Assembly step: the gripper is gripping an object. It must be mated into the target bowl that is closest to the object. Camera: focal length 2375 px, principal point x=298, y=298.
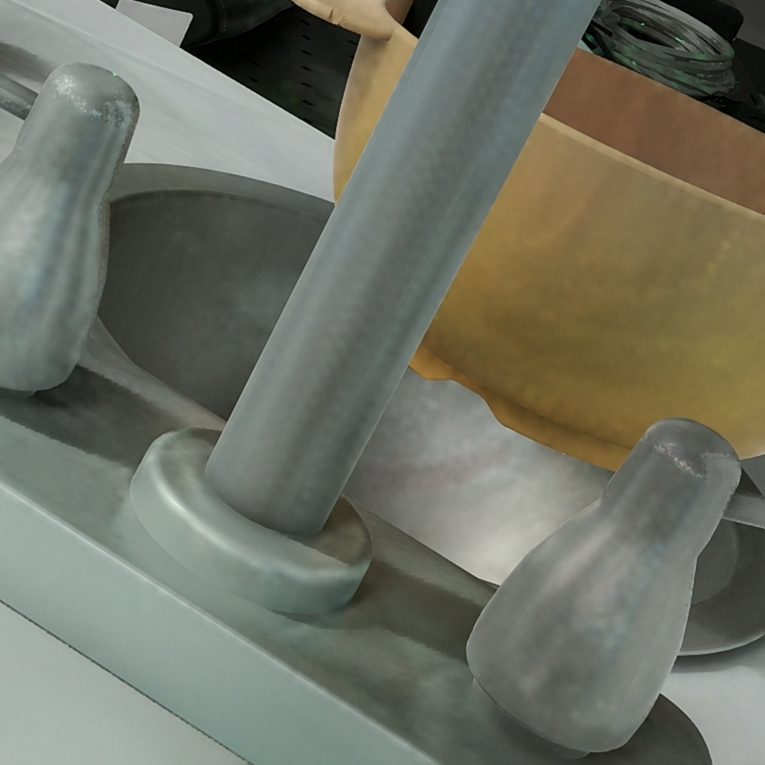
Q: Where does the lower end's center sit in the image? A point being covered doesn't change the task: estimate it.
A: x=537, y=387
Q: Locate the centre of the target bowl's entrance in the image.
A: x=415, y=383
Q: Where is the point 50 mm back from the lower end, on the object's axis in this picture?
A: x=648, y=158
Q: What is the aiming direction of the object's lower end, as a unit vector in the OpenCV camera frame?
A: [-0.40, 0.88, 0.26]
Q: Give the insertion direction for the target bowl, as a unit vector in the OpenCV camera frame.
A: [-0.42, 0.83, 0.36]
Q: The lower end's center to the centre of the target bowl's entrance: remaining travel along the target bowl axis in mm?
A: 10.6 mm
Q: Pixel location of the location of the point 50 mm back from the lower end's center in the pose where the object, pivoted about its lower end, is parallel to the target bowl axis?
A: x=659, y=170
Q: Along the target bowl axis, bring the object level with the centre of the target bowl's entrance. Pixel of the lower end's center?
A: x=512, y=431
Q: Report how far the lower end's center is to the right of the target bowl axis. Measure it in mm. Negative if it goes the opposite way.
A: 21.2
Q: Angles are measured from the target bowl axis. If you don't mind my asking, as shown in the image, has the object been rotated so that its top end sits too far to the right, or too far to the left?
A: Its top end sits 3° too far to the left.
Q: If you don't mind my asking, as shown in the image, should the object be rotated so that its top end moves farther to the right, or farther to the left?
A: Its top end should move 3° farther to the right.
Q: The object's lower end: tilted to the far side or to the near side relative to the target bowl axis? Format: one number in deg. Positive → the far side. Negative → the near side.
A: -6
